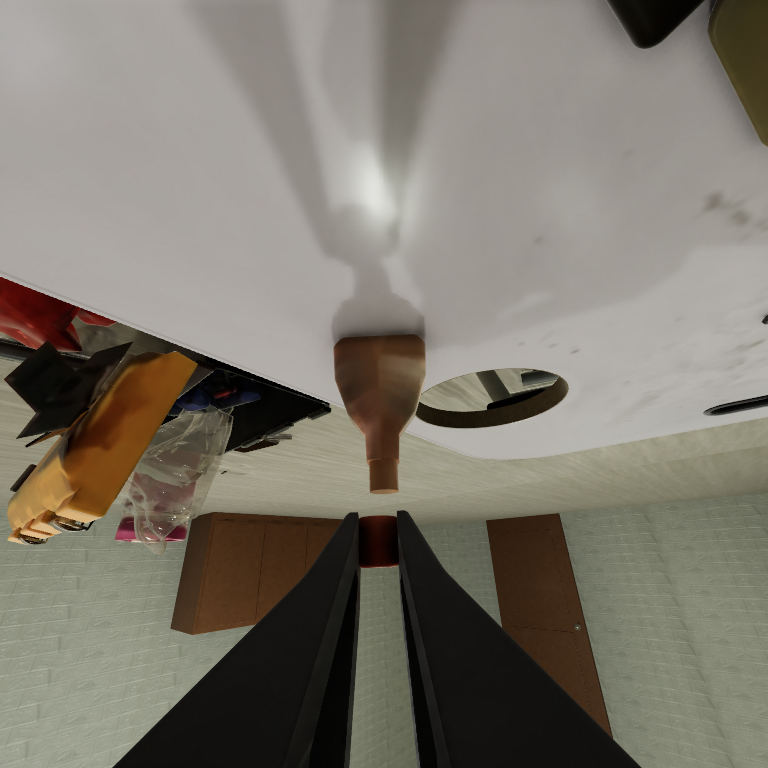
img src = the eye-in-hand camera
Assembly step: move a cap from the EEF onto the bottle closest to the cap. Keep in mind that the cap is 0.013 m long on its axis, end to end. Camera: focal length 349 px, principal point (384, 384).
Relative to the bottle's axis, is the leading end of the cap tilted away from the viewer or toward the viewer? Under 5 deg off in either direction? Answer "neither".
neither
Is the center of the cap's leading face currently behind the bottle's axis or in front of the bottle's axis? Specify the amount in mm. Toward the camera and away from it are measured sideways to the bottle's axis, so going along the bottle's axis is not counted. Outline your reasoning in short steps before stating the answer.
Leading end at (377, 517), bottle at (384, 491)
Gap along the axis ≈ 7.6 mm
Pushed straight on, it lands at (377, 491)
Its miss has a component of 0.9 px toward the viewer
Scale that way ≈ 0.53 px/mm
Offset = 0.9 / 0.53 = 1.7 mm
So: In front, 1.7 mm
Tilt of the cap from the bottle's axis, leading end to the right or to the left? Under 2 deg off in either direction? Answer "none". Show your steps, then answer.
Leading end at (377, 517)
10 mm back along its center line: (378, 554)
If it were straight, that would be at (378, 554)
The difference has a component of 0.1 px to the right
At about 3.45 px/mm, that's 0.1 / 3.45 = 0.0 mm
Its back end leans asin(0.0 / 10) = 0° that way
So: none
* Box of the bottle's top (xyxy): [369, 489, 398, 494]
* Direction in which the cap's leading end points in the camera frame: [-0.04, -0.89, 0.45]
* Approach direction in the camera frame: [-0.03, -0.90, 0.44]
